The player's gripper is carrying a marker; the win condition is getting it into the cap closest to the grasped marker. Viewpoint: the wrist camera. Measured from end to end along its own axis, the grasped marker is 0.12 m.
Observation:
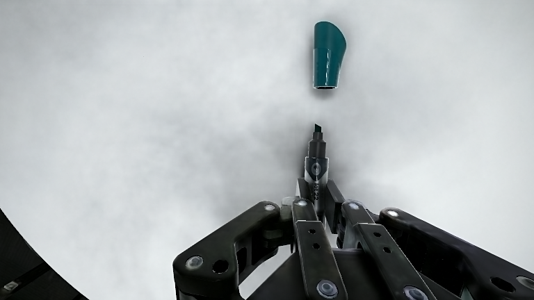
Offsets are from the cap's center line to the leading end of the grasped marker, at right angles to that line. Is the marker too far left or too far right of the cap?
left
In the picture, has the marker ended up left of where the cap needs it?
Yes
